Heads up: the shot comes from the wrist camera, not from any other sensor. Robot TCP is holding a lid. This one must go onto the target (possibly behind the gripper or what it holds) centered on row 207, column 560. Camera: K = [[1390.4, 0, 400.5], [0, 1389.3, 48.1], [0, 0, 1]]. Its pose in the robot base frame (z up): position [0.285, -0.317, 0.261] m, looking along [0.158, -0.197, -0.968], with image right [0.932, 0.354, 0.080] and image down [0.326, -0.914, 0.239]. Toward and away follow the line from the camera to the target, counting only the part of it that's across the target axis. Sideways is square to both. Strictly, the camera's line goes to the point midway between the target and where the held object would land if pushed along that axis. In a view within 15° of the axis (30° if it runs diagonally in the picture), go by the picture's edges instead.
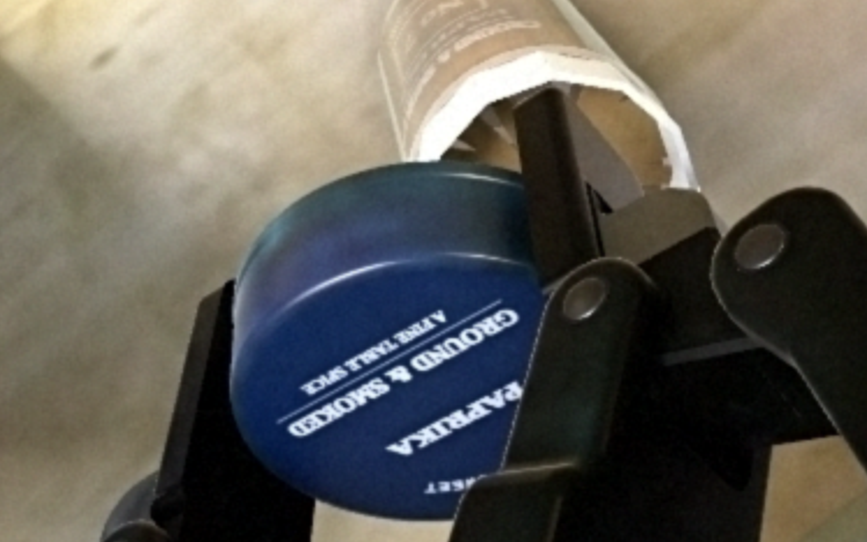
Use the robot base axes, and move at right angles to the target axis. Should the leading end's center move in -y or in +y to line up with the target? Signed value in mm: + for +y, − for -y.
8

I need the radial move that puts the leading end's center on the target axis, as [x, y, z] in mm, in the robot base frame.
[23.7, 7.5, 0.0]

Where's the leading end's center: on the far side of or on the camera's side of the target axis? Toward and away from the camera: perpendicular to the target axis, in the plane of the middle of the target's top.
Camera's side

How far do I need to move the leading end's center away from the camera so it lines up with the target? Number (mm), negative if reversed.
10

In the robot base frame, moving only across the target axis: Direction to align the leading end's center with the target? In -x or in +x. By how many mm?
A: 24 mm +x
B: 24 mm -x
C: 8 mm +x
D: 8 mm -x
A

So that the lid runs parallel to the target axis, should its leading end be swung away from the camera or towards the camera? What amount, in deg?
Away, 21 deg

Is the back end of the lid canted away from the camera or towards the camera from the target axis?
Away

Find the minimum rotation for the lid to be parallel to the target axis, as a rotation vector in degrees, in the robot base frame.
[-23, -6, 0]

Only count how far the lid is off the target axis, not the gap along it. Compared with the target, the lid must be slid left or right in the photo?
Right

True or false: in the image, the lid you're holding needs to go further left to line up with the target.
False

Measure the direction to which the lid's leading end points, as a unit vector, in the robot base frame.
[-0.09, 0.39, -0.92]

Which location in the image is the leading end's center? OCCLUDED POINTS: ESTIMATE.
(430, 306)

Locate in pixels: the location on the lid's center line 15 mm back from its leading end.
(436, 397)

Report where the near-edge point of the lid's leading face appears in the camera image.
(353, 172)

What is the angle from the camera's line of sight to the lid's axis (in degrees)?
48 deg

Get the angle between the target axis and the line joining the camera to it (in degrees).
23 deg

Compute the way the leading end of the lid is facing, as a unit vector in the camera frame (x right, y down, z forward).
[-0.03, -0.60, 0.80]

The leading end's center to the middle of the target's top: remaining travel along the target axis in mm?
39 mm

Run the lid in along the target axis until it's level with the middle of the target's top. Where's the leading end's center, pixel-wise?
(406, 204)

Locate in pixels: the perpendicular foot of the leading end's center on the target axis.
(615, 309)
